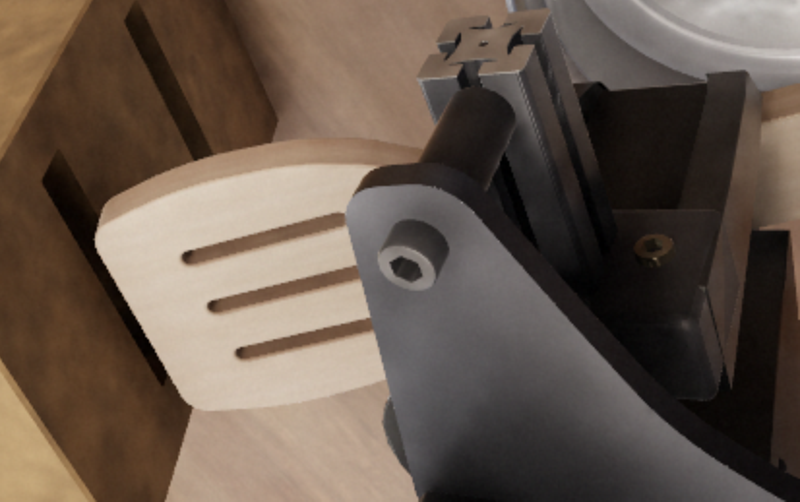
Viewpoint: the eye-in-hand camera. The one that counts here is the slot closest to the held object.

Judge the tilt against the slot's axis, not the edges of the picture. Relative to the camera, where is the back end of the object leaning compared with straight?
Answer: Away from the camera
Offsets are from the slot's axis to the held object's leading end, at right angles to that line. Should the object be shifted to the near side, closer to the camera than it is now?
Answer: No
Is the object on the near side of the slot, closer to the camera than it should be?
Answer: Yes
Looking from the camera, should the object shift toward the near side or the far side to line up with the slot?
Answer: Far side
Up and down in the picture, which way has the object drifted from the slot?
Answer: Down
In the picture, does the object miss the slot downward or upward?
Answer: It misses downward in the picture.
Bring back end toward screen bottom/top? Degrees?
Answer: Toward screen bottom, 5.2°
